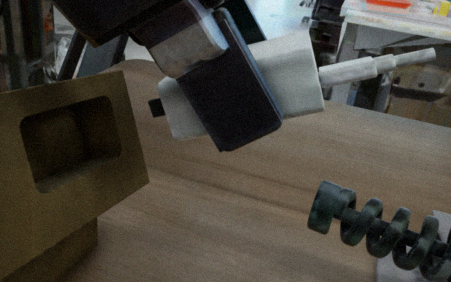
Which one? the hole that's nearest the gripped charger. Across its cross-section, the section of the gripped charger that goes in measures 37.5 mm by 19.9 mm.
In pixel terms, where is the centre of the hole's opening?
[78, 139]
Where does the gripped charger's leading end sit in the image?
[156, 103]
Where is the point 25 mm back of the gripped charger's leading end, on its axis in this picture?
[224, 87]
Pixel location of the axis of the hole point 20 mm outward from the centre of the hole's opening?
[132, 131]
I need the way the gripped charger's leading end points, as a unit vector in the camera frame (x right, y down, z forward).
[-0.96, 0.21, 0.19]
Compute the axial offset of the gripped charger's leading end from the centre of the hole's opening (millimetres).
14.1
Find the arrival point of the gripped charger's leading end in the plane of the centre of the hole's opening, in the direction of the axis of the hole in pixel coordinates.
[123, 108]
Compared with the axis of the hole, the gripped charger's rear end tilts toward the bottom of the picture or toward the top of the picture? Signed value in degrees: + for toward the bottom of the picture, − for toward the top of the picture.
-4
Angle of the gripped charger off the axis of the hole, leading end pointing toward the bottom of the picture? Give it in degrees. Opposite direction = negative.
4
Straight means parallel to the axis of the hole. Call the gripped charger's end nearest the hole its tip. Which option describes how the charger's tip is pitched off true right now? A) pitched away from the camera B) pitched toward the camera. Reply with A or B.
B
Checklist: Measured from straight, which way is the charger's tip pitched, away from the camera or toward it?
The tip is pitched 10° toward the camera.
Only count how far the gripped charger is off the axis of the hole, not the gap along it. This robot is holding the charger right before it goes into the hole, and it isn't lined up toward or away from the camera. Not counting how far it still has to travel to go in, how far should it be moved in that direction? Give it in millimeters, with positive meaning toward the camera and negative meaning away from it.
+24.9 mm
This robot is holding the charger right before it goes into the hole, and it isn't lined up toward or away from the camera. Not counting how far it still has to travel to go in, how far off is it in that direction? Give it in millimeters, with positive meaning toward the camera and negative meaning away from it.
-24.9 mm
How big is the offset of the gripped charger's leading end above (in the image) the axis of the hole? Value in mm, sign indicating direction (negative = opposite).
7.7
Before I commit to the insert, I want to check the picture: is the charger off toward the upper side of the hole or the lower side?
It's off toward the upper side in the picture.
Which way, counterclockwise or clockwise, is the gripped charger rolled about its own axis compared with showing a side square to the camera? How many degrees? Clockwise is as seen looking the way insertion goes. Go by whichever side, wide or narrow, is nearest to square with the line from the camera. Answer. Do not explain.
13° counterclockwise
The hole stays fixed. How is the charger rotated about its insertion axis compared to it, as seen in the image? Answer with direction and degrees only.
counterclockwise 9 degrees
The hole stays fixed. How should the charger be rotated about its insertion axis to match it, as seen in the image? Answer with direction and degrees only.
clockwise 9 degrees
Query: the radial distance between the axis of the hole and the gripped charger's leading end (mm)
26.1
